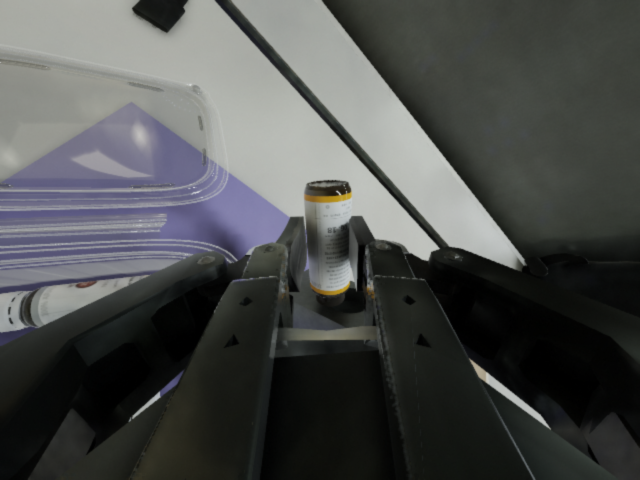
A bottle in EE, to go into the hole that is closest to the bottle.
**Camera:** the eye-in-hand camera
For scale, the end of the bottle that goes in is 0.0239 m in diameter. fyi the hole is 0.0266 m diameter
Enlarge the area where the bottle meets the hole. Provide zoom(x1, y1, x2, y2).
zoom(240, 130, 480, 370)
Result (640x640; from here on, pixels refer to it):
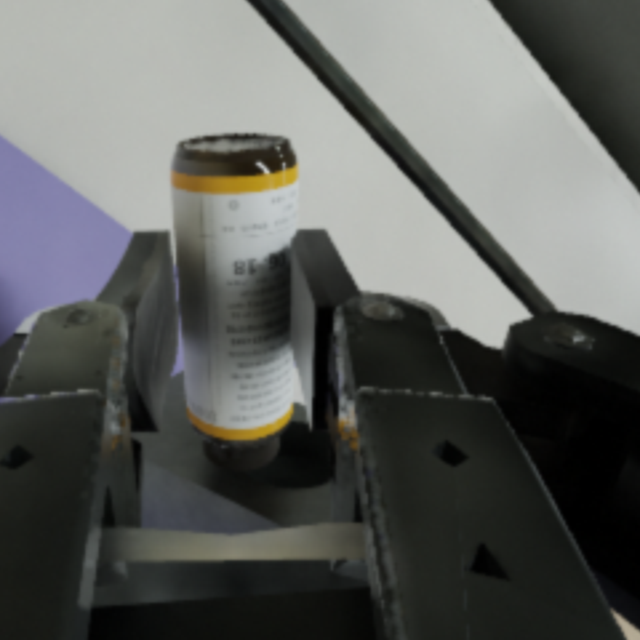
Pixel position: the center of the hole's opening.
(290, 451)
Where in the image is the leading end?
(240, 443)
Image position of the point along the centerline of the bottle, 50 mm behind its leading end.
(235, 244)
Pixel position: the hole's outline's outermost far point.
(288, 421)
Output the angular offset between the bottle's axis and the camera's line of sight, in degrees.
50.5 degrees
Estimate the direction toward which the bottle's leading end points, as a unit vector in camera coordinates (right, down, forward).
[0.04, 0.91, 0.41]
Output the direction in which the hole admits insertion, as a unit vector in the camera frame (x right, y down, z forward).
[0.04, 0.94, 0.33]
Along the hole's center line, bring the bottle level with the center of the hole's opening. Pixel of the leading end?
(240, 454)
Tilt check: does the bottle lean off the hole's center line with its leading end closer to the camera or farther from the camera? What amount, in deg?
farther, 4.5 degrees
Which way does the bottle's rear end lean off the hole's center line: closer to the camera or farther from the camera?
closer
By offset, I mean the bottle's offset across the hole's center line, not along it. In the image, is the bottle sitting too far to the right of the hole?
No
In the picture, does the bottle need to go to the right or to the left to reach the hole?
It needs to go to the right.
